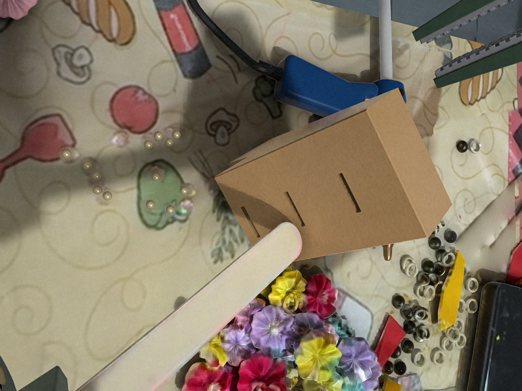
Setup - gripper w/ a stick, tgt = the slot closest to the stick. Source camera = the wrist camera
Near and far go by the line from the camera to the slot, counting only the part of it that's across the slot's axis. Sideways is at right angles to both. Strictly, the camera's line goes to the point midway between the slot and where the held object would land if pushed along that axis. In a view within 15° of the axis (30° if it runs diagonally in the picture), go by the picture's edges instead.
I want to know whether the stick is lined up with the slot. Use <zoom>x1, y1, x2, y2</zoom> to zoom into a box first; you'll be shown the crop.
<zoom>190, 170, 340, 320</zoom>
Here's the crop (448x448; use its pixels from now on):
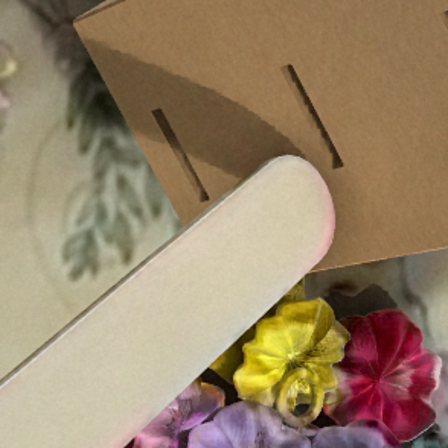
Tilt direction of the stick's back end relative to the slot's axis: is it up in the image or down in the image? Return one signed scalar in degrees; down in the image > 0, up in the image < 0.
0
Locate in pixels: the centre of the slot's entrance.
x=312, y=117
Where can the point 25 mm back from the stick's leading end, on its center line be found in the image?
x=207, y=286
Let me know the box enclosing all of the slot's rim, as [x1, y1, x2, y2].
[279, 63, 344, 169]
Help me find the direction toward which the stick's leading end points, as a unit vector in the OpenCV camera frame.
[0.60, -0.42, 0.68]
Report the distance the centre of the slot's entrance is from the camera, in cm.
17.5 cm
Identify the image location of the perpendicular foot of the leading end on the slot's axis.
x=304, y=123
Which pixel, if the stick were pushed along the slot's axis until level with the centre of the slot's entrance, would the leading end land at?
x=330, y=178
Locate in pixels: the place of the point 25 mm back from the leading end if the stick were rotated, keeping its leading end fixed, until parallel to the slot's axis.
x=207, y=287
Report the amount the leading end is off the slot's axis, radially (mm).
9.0 mm
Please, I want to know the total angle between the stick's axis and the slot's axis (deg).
0°
